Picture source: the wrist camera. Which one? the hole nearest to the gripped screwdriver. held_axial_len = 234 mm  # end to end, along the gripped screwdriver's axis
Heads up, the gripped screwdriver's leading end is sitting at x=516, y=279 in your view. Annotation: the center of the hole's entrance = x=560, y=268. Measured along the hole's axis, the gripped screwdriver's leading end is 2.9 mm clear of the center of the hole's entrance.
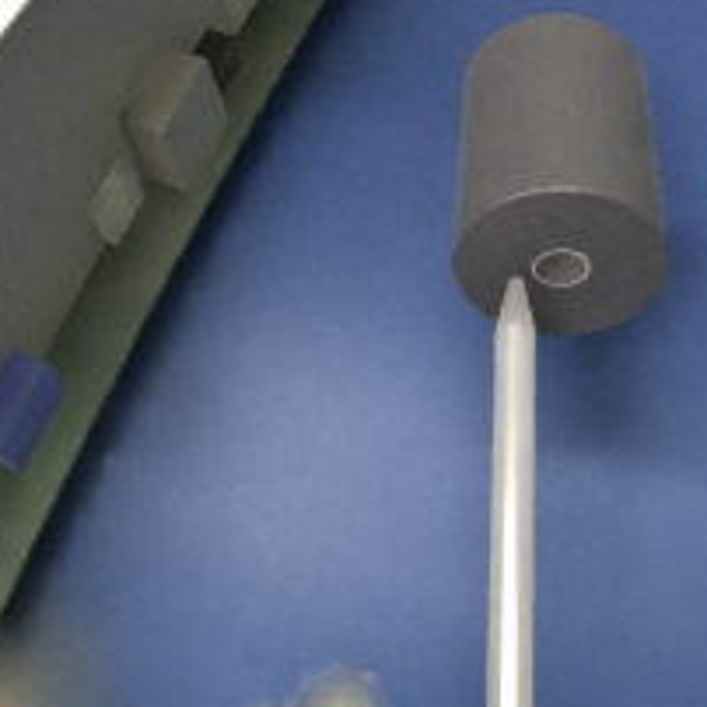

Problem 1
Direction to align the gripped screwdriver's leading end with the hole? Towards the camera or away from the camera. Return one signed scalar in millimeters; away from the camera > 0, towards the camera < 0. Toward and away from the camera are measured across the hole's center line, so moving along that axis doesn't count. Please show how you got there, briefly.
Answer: Leading end at x=516, y=279, hole at x=560, y=268
Gap along the axis ≈ 2.9 mm
Pushed straight in, it lands at x=516, y=266
Its miss has a component of 2.5 px towards the camera
Scale that way ≈ 4.07 px/mm
Offset = 2.5 / 4.07 = 0.6 mm
Answer: 0.6

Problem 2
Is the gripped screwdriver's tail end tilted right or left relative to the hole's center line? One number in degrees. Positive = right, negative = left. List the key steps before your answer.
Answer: Leading end at x=516, y=279
50 mm back along its center line: x=508, y=565
If it were straight, that would be at x=514, y=551
The difference has a component of 7.0 px left
At about 7.32 px/mm, that's 7.0 / 7.32 = 1.0 mm
Its tail end leans asin(1.0 / 50) = 1° that way, so its leading end points right
Answer: -1

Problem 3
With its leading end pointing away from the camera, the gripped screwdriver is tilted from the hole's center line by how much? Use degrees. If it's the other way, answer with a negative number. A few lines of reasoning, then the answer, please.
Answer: If it were straight, the gripped screwdriver would be seen about 48° from end-on
It's seen about 53° from end-on
Its tail end leans 53 - 48 = 5° away from the camera, so its leading end points towards the camera
Answer: -5

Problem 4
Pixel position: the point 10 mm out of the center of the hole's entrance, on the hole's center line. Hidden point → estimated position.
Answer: x=562, y=314

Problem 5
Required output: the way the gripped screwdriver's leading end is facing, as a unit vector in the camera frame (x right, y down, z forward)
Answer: [0.01, -0.72, 0.69]

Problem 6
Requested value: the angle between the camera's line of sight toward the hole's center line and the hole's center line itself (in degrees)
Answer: 48

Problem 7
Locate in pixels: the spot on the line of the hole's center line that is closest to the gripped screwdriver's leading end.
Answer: x=561, y=281
